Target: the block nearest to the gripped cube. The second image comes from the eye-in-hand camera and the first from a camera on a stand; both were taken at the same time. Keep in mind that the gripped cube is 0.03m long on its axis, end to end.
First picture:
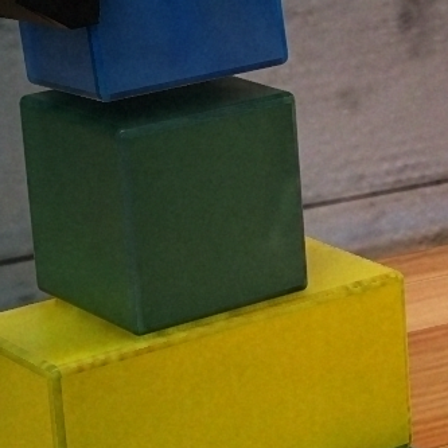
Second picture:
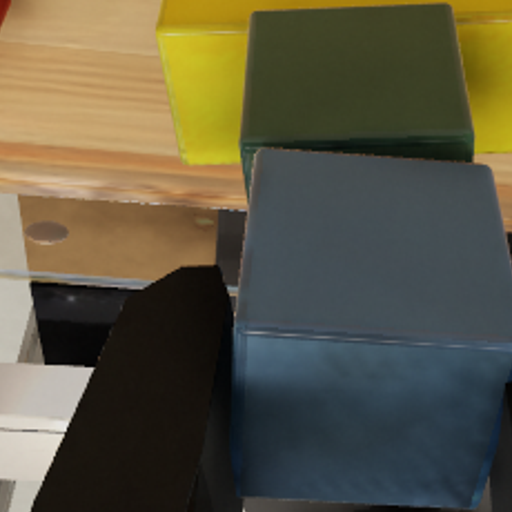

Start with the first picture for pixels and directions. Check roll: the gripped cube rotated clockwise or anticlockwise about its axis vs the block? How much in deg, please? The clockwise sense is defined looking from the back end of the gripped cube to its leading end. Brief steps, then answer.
Across its leading end, its midline runs from (62, 94) to (248, 55)
Matched to the block, that would run from (67, 95) to (242, 55)
So it's rolled about 7° clockwise
Final answer: 7° clockwise

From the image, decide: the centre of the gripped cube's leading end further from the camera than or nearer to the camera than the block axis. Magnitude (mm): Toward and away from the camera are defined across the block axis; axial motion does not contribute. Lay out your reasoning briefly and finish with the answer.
The first picture: leading end at (157, 75), block at (155, 92)
The second picture: leading end at (362, 240), block at (359, 223)
Let g be the gap along the axis, d the offset away from the first picture's camera, and s the offset to the right in the first picture
s ≈ 0.4 mm
In the first picture it looks 2.5 mm out along the axis: 0.97 g + 0.24 d = 2.5
In the second picture it looks 2.2 mm out along the axis: 0.72 g - 0.59 d + 0.35 s = 2.2
Solving: g = 2.6 mm, d = -0.3 mm
Final answer: 0.3 mm nearer

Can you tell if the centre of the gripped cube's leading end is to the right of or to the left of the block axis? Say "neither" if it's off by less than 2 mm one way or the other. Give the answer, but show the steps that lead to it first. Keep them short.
Leading end at (157, 75), block at (155, 92)
Gap along the axis ≈ 2.6 mm
Pushed straight on, it lands at (158, 93)
Its miss has a component of 3.2 px to the right
Scale that way ≈ 7.06 px/mm
Offset = 3.2 / 7.06 = 0.5 mm
Final answer: neither

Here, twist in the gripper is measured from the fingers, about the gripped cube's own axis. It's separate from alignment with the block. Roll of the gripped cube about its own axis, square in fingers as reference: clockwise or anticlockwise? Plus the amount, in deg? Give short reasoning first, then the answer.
Across its leading end, its midline runs from (62, 94) to (248, 55)
Square in the fingers, that would run from (68, 95) to (242, 55)
So it's rolled about 8° clockwise
Final answer: 8° clockwise

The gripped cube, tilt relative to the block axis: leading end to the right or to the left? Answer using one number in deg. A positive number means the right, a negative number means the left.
4

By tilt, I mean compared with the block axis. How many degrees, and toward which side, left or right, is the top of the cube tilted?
4 degrees, left

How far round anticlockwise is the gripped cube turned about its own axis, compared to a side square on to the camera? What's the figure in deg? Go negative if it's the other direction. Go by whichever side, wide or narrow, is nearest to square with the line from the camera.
22

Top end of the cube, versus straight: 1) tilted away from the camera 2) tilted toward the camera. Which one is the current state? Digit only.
1

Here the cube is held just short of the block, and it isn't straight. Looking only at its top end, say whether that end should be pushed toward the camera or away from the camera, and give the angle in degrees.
Toward the camera, 5°

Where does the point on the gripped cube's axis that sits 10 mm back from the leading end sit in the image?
(146, 5)

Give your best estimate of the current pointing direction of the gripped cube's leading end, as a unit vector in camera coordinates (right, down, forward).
[0.12, 0.96, 0.23]

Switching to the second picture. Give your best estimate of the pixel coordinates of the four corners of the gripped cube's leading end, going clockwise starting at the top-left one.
(254, 142), (493, 160), (455, 323), (247, 310)

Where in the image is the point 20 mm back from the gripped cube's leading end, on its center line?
(365, 357)

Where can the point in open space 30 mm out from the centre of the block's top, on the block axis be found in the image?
(369, 422)

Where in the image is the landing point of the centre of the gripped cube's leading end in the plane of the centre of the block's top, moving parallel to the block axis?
(362, 225)
